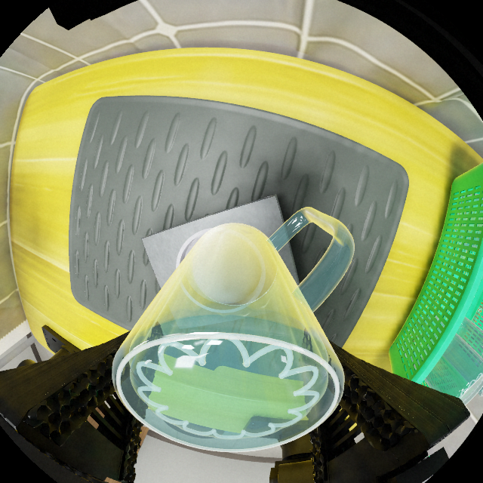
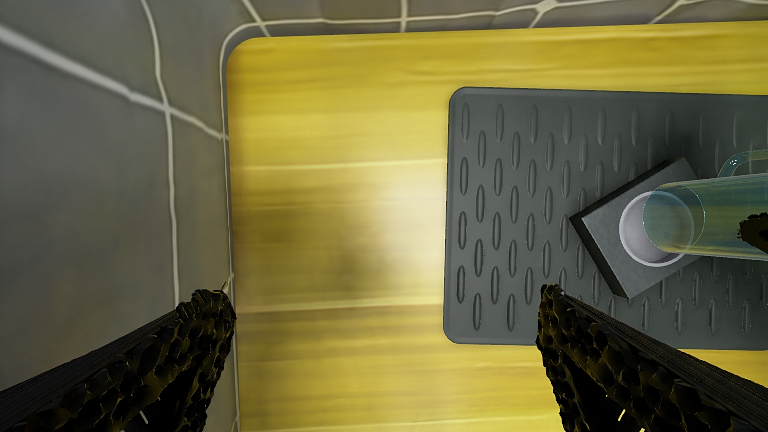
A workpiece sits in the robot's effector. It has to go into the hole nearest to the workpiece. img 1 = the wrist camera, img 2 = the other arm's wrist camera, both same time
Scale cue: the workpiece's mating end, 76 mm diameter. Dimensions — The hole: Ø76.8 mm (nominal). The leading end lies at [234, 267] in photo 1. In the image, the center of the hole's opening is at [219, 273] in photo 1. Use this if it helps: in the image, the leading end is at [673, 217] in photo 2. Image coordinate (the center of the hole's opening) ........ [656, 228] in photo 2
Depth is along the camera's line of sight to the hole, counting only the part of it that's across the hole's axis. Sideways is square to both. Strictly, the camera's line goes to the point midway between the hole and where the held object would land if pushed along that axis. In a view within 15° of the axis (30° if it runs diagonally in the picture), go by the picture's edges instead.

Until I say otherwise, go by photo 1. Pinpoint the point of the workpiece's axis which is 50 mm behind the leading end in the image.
[232, 294]
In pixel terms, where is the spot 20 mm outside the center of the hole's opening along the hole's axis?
[214, 282]
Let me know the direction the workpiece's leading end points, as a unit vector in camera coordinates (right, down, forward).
[-0.01, -0.22, 0.98]
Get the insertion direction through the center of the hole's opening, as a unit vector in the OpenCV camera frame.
[0.09, -0.21, 0.97]
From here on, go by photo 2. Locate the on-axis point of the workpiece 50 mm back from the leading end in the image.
[725, 217]
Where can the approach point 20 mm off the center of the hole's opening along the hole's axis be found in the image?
[672, 229]
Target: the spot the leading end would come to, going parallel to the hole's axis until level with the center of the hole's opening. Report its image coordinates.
[667, 217]
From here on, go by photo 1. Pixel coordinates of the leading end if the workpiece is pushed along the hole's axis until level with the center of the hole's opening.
[235, 264]
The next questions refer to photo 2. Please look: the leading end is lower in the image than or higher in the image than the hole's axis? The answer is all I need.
Higher
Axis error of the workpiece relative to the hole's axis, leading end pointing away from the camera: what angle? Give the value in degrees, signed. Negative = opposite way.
-5.6
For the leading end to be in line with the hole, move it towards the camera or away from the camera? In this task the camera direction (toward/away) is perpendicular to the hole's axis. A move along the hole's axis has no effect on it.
Towards
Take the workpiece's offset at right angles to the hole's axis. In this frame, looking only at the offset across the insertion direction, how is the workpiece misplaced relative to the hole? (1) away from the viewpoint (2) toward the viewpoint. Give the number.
1
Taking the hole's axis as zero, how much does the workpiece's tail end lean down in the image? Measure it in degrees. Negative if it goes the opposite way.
-1.1
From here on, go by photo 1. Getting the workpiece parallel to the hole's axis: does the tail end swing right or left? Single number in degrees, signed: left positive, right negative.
5.4
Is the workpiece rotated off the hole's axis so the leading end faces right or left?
Left
